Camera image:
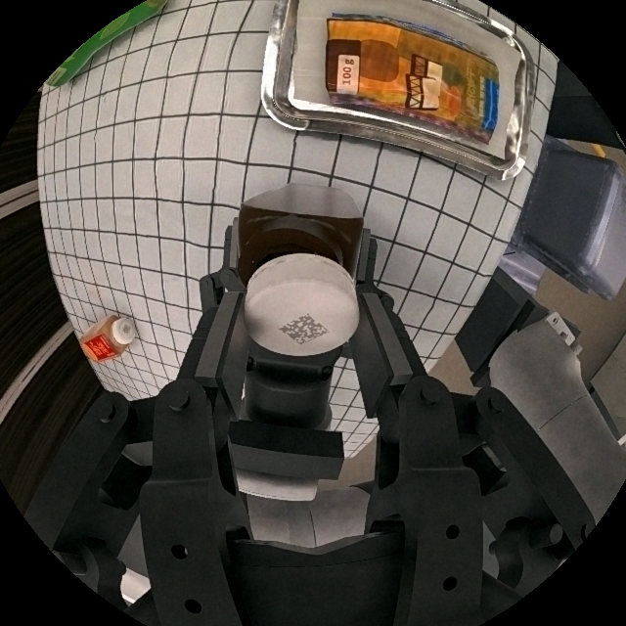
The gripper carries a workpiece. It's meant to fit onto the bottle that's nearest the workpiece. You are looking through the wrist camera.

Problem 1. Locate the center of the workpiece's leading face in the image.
(301, 298)
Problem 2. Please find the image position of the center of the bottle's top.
(287, 288)
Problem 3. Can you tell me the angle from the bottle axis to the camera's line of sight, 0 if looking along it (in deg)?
31
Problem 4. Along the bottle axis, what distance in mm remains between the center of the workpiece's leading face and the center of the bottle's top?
7 mm
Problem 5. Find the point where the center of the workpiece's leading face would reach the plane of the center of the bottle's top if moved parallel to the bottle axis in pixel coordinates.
(302, 288)
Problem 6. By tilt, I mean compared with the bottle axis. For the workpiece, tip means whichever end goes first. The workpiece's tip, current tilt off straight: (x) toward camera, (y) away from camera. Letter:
x
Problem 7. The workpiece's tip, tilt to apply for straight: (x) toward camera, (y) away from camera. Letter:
y
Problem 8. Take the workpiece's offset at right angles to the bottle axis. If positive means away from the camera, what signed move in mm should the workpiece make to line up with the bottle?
+2 mm
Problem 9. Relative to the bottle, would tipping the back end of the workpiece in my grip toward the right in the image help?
No
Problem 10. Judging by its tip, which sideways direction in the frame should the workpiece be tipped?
Right
